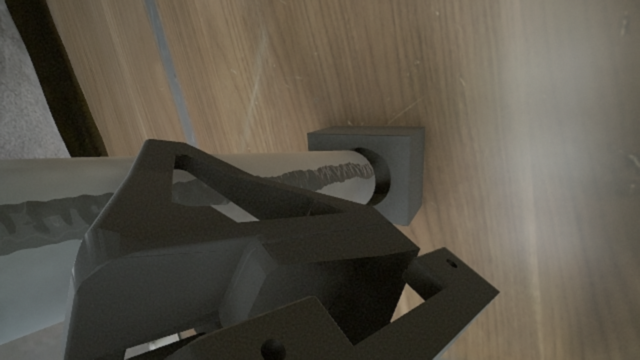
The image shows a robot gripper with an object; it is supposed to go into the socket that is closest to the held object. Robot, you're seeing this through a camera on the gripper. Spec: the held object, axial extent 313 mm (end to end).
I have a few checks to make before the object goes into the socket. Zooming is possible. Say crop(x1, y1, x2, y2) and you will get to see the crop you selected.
crop(240, 60, 500, 320)
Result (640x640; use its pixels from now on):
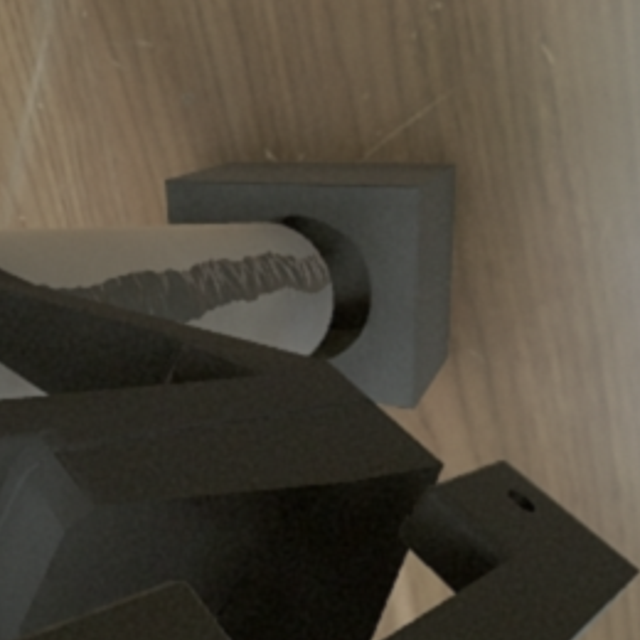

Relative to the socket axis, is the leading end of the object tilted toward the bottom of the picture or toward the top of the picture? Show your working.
Leading end at x=265, y=296
50 mm back along its center line: x=171, y=315
If it were straight, that would be at x=181, y=351
The difference has a component of 32.5 px toward the top of the picture
At about 3.66 px/mm, that's 32.5 / 3.66 = 8.9 mm
Its rear end leans asin(8.9 / 50) = 10° that way, so its leading end points toward the bottom of the picture
So: Down

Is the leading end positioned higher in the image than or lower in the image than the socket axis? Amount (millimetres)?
Lower, 1.9 mm

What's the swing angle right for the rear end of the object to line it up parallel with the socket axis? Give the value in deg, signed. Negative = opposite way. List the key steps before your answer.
Leading end at x=265, y=296
50 mm back along its center line: x=171, y=315
If it were straight, that would be at x=181, y=351
The difference has a component of 12.0 px left
At about 3.43 px/mm, that's 12.0 / 3.43 = 3.5 mm
Its rear end leans asin(3.5 / 50) = 4° that way, so its leading end points right
So: 4

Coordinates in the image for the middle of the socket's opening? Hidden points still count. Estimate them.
x=295, y=290

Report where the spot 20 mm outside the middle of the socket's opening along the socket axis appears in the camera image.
x=268, y=309

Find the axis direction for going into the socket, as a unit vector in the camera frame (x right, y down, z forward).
[0.50, -0.28, 0.82]

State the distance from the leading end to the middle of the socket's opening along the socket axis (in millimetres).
4.7 mm

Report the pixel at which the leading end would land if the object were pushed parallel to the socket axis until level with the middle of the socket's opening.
x=271, y=292
